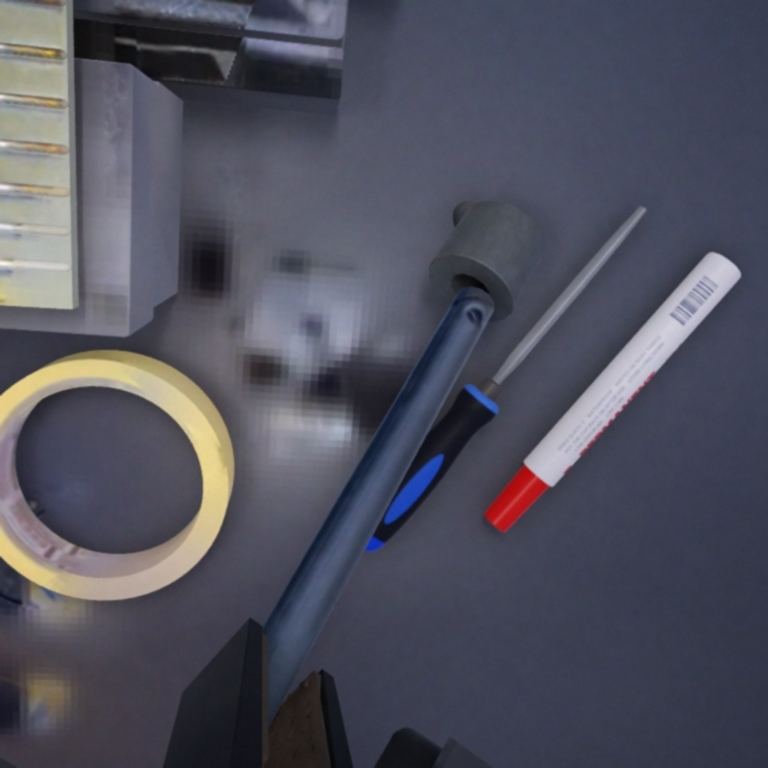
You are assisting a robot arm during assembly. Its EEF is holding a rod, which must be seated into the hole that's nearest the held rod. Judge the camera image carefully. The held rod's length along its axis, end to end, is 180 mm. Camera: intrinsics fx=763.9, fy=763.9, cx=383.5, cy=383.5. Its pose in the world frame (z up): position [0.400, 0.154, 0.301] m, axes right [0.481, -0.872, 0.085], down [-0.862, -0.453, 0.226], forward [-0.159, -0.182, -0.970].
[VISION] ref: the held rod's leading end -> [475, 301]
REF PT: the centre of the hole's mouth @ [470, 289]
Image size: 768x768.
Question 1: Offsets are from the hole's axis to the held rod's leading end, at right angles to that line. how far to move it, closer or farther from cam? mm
farther, 3.0 mm
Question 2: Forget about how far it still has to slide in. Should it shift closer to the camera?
No
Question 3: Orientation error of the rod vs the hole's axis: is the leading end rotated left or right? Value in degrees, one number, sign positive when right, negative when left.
-1.8
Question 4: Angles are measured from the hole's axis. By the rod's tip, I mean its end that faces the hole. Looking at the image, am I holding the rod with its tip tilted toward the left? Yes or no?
Yes
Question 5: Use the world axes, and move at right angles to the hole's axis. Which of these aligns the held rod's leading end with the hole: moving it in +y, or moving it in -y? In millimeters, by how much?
+y, 3.4 mm
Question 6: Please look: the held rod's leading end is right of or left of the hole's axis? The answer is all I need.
right
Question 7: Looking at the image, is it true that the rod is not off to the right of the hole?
No
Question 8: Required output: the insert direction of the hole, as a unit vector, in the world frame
[0.82, -0.16, -0.55]
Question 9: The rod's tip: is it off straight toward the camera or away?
Away, by 7.3°.
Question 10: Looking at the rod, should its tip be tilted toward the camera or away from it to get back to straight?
toward
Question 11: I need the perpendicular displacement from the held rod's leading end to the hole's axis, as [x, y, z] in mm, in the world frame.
[-1.5, 3.4, -3.3]
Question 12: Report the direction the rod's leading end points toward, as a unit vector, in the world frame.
[0.74, -0.15, -0.65]
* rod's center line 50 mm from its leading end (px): [417, 404]
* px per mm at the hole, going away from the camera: 1.6
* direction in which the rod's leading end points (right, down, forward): [0.44, -0.72, 0.54]
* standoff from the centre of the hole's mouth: 5.0 mm
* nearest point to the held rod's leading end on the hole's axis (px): [463, 299]
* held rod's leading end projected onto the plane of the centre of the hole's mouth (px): [482, 291]
